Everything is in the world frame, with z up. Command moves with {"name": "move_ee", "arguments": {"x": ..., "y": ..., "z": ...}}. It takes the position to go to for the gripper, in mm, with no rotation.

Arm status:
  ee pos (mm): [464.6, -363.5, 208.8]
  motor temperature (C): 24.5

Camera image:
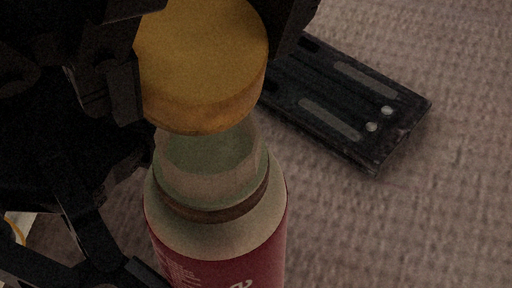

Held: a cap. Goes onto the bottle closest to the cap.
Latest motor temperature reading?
24.5 C
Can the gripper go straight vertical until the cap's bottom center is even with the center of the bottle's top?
{"name": "move_ee", "arguments": {"x": 464.6, "y": -363.5, "z": 181.6}}
